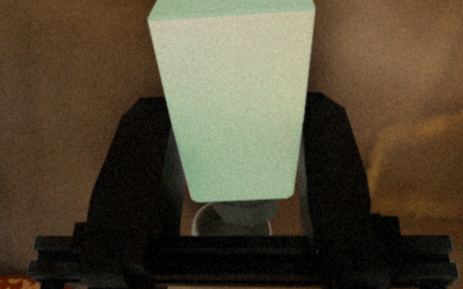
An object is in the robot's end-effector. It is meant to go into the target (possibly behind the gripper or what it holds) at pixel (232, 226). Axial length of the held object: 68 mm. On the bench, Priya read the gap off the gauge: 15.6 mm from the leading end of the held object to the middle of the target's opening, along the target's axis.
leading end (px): [247, 201]
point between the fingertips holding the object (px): [239, 114]
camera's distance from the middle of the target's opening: 16.8 cm
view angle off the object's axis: 48°
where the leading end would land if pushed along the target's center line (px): [241, 234]
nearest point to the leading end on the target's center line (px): [237, 193]
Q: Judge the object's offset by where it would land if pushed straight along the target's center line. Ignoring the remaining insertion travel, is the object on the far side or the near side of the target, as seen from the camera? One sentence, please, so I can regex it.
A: It is on the near side.
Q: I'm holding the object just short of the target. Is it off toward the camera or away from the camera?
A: It's off toward the camera.
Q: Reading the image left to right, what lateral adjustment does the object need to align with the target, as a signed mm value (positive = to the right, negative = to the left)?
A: -3.5 mm
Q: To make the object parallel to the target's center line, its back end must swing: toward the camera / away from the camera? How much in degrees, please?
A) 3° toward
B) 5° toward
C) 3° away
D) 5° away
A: A
